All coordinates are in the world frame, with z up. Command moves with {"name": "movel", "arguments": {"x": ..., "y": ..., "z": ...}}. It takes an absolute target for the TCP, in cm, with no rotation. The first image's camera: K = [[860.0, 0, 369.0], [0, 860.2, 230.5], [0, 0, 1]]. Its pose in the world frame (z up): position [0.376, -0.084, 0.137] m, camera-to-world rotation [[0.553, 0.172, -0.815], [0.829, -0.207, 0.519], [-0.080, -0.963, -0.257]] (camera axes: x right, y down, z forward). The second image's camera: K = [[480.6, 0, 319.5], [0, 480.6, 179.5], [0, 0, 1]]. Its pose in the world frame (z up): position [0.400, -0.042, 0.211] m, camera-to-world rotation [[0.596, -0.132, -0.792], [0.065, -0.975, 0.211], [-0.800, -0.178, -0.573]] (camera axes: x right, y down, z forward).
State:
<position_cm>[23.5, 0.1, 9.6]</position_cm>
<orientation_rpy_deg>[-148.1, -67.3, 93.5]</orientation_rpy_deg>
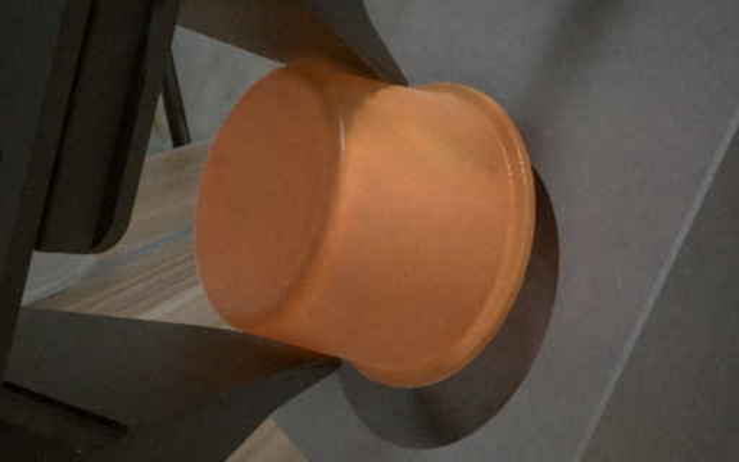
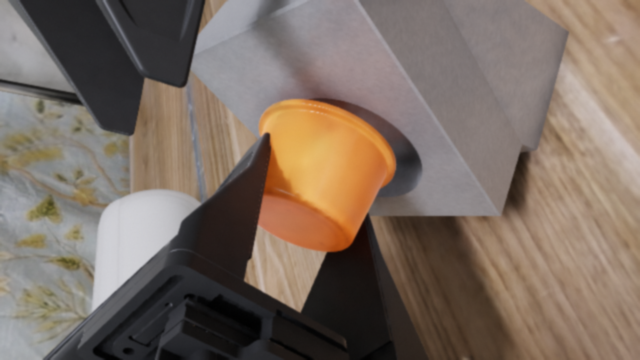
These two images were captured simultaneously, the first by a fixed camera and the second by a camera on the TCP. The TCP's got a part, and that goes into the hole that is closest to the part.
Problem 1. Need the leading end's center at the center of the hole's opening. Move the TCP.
{"name": "movel", "arguments": {"x": 23.9, "y": 0.1, "z": 8.6}}
